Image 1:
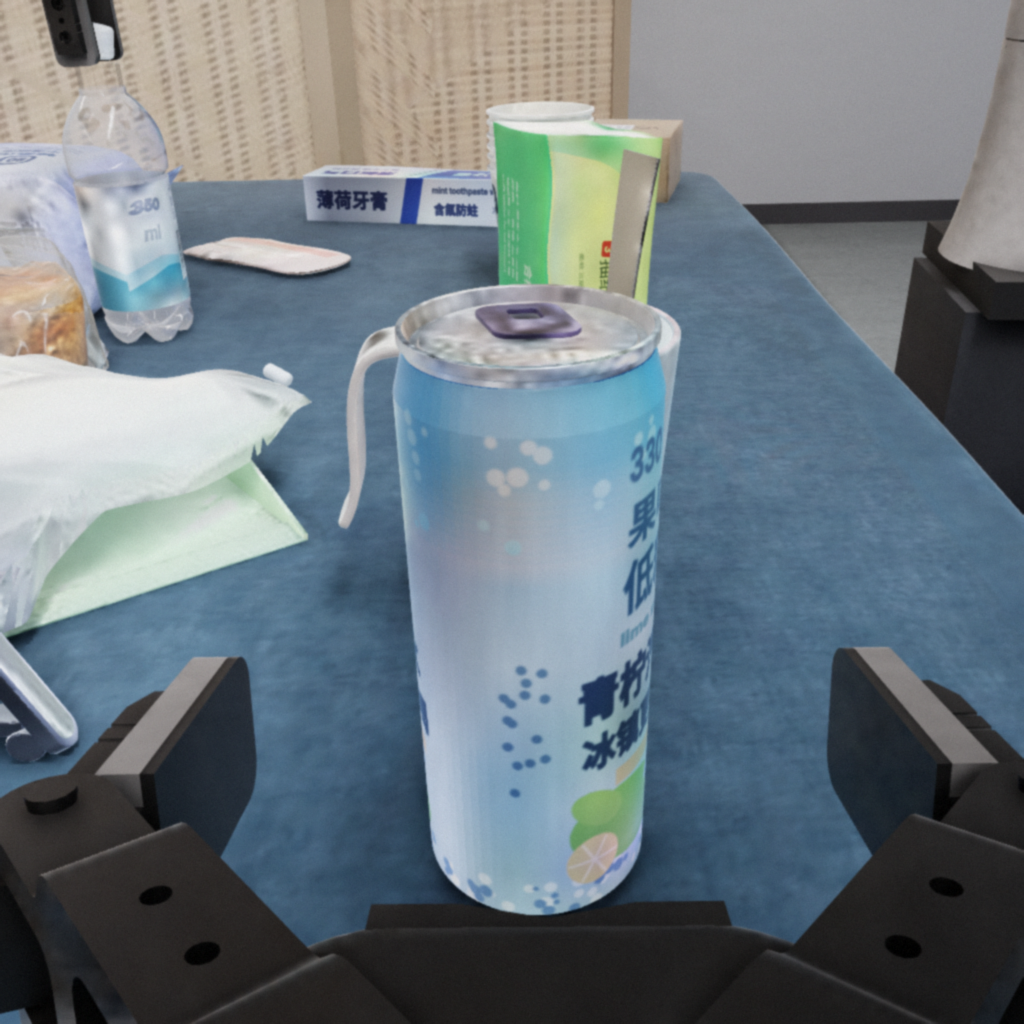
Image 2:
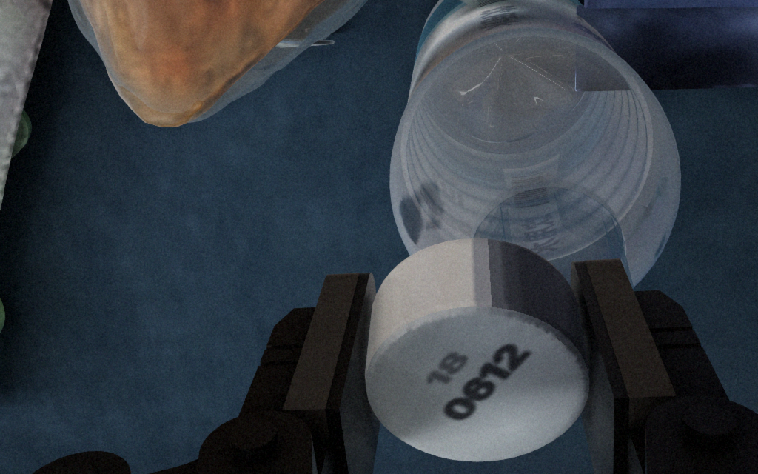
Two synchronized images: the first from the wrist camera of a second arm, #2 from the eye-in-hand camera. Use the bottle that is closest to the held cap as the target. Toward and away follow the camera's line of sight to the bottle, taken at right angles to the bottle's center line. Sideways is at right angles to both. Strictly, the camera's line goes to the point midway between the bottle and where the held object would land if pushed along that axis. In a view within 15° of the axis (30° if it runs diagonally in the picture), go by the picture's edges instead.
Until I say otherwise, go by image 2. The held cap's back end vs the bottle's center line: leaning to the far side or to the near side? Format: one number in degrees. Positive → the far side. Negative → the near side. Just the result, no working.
11
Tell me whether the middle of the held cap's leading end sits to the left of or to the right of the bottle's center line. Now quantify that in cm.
1.2 cm left
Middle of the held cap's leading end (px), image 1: (85, 54)
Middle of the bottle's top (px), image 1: (97, 64)
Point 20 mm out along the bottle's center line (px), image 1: (89, 25)
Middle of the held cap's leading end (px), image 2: (473, 314)
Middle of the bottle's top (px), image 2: (554, 295)
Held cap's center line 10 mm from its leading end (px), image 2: (475, 362)
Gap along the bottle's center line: 0.6 cm
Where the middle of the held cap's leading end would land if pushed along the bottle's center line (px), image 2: (473, 295)
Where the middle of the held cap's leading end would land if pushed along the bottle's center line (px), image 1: (87, 66)
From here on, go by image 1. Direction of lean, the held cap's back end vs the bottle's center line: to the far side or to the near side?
Near side
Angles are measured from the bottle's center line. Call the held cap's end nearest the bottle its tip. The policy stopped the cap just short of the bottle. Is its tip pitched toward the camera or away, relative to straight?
Its tip is pitched away from the camera.
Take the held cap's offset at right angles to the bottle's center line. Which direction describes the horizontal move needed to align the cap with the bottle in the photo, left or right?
Right
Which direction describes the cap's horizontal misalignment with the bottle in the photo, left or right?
Left
